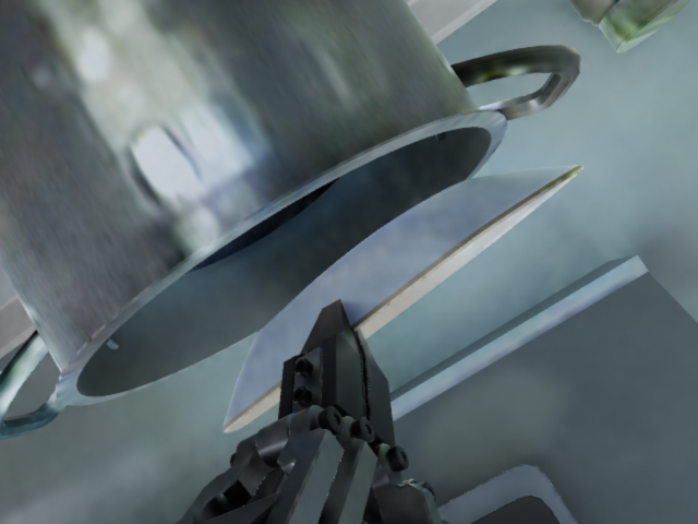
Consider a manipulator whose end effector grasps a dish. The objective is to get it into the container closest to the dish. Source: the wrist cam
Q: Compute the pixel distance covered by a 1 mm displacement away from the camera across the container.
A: 0.3
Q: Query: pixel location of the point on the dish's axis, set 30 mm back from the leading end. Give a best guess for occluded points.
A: (393, 313)
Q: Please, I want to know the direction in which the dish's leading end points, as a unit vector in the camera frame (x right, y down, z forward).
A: [-0.59, -0.80, 0.11]
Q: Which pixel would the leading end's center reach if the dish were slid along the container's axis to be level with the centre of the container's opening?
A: (344, 246)
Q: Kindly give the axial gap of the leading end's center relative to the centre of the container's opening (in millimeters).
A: 14 mm
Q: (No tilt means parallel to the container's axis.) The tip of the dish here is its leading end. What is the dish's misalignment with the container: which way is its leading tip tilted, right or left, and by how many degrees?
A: Left, 4.5 degrees
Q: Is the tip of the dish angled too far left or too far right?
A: Too far left
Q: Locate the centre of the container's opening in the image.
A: (295, 278)
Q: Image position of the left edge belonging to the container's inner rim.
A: (115, 394)
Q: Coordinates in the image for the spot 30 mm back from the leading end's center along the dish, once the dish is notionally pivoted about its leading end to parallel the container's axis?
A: (389, 316)
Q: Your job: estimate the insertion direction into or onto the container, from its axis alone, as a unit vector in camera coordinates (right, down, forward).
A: [-0.53, -0.84, 0.08]
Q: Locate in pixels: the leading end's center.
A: (358, 268)
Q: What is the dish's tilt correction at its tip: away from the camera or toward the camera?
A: The tip needs 1.6° toward the camera.
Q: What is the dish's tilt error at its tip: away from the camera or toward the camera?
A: The tip is off by 1.6° away from the camera.
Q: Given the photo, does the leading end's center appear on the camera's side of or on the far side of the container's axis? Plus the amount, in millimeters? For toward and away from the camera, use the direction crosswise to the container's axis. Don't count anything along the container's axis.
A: Hard to tell from this view: probably between 12 mm to the camera's side and 2 mm to the far side. A closer look or another angle would help.
